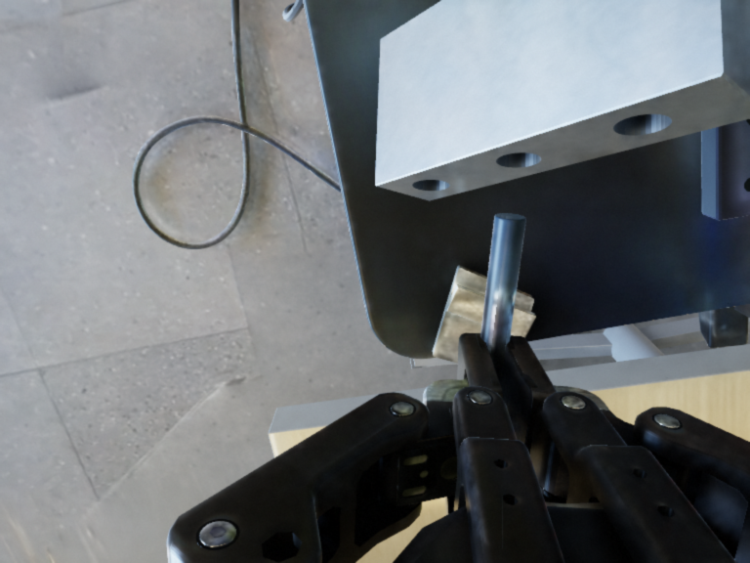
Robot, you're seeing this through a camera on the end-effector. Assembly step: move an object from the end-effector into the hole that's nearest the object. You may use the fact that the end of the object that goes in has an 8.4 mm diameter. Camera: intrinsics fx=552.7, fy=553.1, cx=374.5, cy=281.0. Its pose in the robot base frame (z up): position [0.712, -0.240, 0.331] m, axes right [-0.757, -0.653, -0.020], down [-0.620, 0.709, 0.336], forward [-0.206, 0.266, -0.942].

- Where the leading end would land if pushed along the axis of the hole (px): (510, 158)
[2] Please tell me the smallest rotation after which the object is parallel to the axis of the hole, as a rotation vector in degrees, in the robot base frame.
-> [21, 17, 1]
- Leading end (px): (510, 216)
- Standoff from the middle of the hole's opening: 16.0 mm
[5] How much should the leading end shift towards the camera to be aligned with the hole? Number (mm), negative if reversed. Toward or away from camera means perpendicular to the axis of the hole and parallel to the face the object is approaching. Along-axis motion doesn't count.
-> -1.8
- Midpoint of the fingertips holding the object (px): (488, 364)
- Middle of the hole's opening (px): (518, 160)
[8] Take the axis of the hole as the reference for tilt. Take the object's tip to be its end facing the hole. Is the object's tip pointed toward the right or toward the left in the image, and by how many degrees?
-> Toward the right, 7°
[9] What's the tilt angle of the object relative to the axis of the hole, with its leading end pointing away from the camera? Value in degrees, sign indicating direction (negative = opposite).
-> -26
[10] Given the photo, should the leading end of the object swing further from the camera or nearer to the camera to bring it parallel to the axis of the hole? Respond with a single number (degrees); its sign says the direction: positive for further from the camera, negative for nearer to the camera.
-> +26
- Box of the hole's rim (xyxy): [496, 152, 541, 167]
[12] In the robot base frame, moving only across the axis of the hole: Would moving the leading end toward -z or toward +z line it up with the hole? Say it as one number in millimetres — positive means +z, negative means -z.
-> -1.1
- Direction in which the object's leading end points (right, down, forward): [0.04, -0.94, -0.34]
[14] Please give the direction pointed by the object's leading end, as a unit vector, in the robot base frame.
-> [0.62, -0.78, 0.00]
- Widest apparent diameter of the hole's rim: 45 px
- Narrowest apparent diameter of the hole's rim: 15 px
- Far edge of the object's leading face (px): (511, 213)
